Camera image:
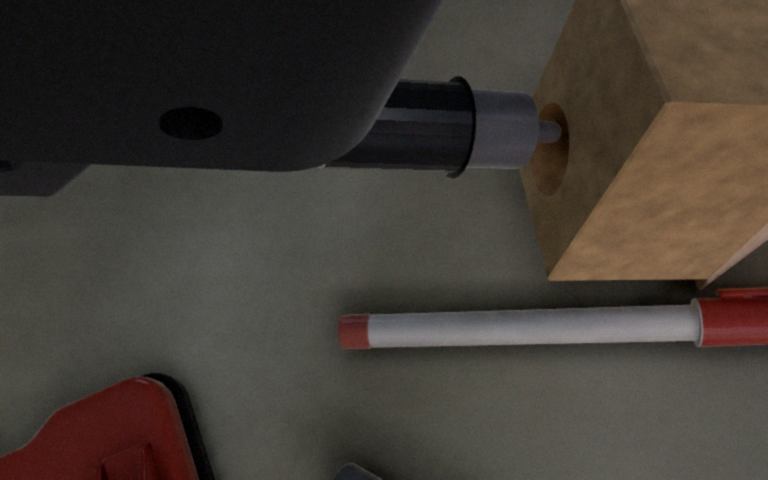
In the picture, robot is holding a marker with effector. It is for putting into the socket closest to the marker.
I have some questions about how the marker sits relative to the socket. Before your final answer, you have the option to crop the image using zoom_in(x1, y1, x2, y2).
zoom_in(240, 0, 680, 440)
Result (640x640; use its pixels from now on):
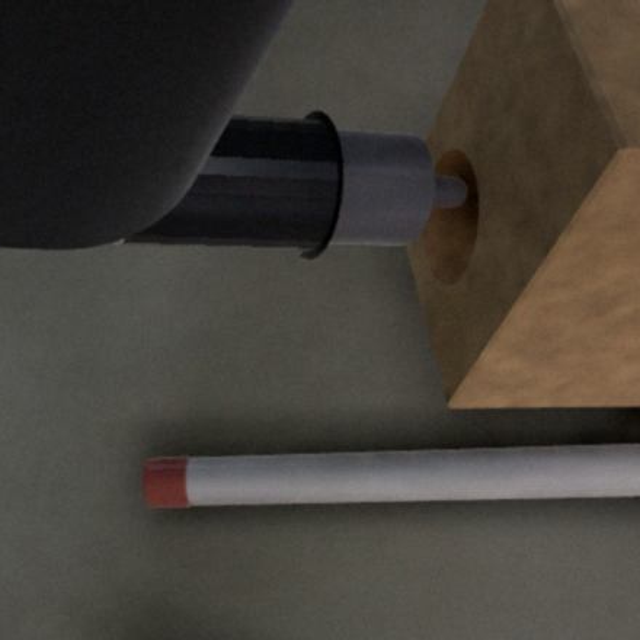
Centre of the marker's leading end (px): [464, 192]
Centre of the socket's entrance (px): [449, 217]
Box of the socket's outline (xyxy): [423, 148, 479, 286]
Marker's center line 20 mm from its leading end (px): [337, 186]
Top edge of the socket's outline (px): [453, 148]
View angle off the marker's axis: 58 degrees
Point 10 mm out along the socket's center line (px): [387, 216]
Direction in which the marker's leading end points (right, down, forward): [0.95, -0.01, 0.31]
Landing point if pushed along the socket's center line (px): [481, 193]
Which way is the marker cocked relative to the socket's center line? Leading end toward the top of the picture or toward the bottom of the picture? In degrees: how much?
1 degree down
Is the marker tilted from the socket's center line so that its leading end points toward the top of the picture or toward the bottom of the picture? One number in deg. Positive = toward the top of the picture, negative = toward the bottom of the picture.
-1
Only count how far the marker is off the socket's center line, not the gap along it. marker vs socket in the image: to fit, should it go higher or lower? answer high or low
low
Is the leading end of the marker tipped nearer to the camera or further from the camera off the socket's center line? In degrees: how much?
8 degrees further
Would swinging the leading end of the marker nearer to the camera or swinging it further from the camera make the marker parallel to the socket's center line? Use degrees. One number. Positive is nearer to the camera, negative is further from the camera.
8
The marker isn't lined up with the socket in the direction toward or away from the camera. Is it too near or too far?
Too near
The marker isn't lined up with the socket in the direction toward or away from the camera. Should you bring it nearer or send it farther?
Farther
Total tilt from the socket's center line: 8 degrees
